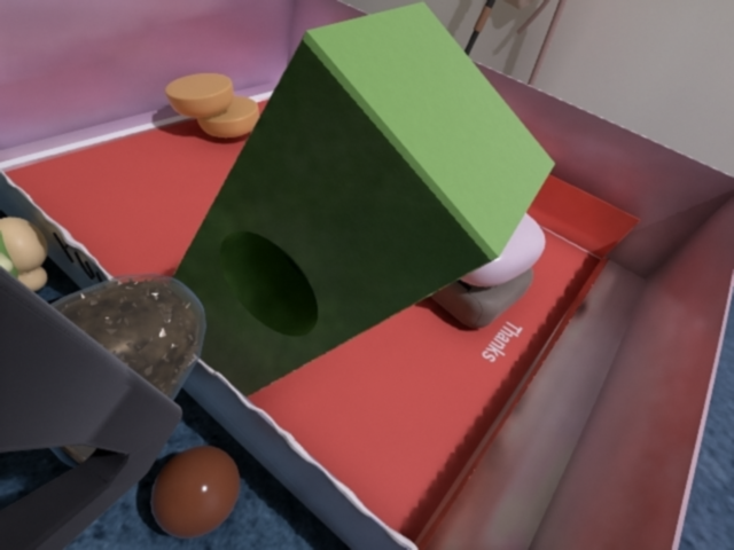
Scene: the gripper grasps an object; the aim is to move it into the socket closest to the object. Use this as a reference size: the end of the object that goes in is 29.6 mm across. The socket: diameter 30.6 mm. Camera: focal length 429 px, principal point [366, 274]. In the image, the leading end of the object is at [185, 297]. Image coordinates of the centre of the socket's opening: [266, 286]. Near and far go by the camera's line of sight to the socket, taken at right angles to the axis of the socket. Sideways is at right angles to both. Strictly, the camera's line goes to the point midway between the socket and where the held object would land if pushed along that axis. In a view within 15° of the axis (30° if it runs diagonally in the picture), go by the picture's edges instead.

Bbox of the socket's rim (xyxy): [219, 231, 318, 336]
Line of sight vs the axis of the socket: 58.3°
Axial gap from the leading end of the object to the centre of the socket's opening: 15.3 mm
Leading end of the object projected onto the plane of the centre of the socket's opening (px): [233, 262]
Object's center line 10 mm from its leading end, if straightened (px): [146, 324]

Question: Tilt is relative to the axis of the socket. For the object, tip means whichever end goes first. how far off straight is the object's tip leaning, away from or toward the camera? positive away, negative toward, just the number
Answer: -4.9°

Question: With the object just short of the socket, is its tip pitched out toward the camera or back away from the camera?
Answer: Out toward the camera

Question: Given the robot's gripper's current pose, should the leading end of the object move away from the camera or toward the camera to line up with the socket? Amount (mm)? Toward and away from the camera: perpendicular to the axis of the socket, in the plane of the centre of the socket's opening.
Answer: 4.6 mm toward

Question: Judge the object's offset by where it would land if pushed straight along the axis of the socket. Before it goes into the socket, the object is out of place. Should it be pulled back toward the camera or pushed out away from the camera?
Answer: Pulled back

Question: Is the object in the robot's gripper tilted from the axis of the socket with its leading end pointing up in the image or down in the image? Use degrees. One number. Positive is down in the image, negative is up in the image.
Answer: -3.8
